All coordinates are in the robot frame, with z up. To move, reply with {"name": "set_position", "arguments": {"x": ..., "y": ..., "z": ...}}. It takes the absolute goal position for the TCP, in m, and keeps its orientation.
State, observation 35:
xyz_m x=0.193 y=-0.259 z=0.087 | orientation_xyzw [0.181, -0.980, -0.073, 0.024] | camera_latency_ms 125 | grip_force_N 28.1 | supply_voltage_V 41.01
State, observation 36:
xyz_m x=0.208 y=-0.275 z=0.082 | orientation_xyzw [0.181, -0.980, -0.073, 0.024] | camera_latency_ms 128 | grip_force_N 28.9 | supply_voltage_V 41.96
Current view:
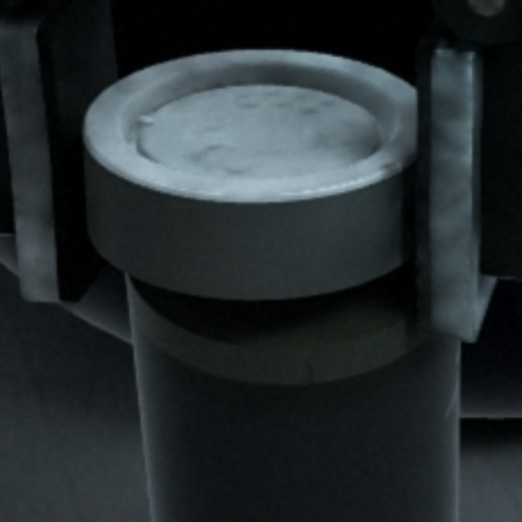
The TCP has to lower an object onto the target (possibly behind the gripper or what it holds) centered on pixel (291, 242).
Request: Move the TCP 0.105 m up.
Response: {"name": "set_position", "arguments": {"x": 0.208, "y": -0.275, "z": 0.187}}
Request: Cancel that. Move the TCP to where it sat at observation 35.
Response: {"name": "set_position", "arguments": {"x": 0.193, "y": -0.259, "z": 0.087}}
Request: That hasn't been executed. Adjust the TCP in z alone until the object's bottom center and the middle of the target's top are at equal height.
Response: {"name": "set_position", "arguments": {"x": 0.208, "y": -0.275, "z": 0.077}}
